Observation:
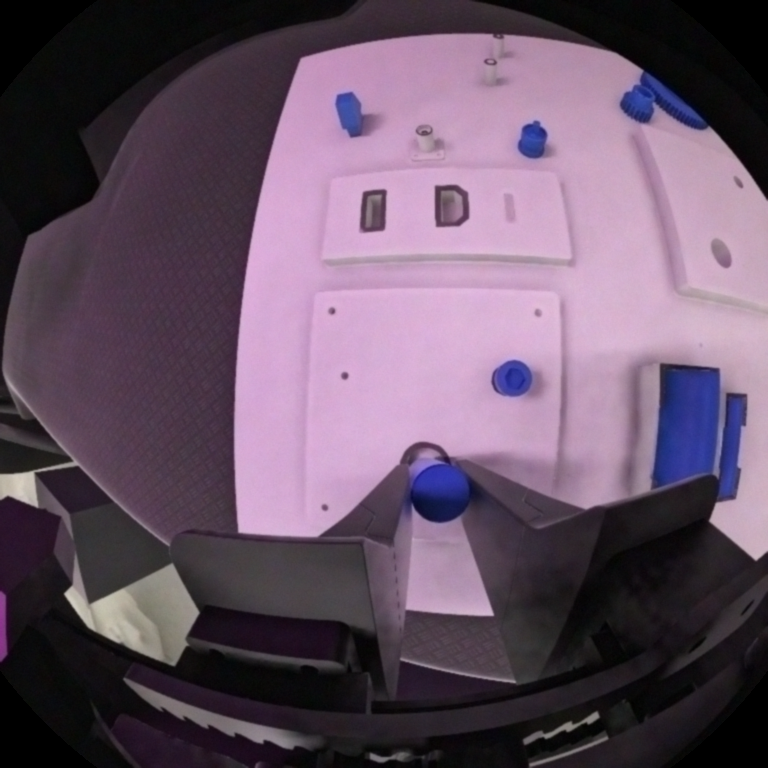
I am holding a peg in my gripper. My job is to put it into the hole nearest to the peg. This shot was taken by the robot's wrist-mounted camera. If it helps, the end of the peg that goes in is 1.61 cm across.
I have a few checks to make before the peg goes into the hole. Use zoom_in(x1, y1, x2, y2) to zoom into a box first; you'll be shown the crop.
zoom_in(360, 410, 520, 570)
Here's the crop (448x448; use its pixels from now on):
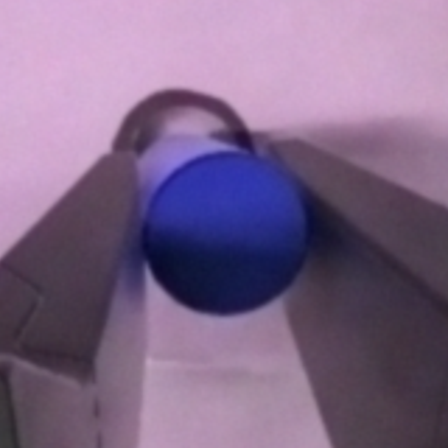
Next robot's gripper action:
Swing the peg's tail end 10° left and 9° down in the image, pivoting on its leading end. Move the peg 0.6 mm left and 3.1 mm up in the image. Then guide it straight in.
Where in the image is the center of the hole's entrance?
[183, 162]
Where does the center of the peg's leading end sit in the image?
[184, 187]
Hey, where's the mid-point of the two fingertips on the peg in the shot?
[189, 189]
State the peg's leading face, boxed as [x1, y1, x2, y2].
[130, 132, 239, 240]
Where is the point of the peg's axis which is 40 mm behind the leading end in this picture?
[215, 222]
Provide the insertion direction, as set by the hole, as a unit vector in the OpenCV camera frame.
[0.22, 0.03, 0.98]
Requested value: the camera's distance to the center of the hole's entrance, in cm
14.0 cm
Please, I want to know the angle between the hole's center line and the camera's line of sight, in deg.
14°
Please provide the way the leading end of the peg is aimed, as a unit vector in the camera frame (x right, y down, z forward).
[0.05, 0.18, 0.98]
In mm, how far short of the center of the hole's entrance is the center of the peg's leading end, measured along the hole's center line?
Unclear when looking along the axis: roughly 0 to 9 mm. A side view would help.
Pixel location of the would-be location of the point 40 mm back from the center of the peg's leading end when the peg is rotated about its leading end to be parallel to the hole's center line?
[148, 277]
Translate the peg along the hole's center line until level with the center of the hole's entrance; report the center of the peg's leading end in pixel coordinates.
[186, 182]
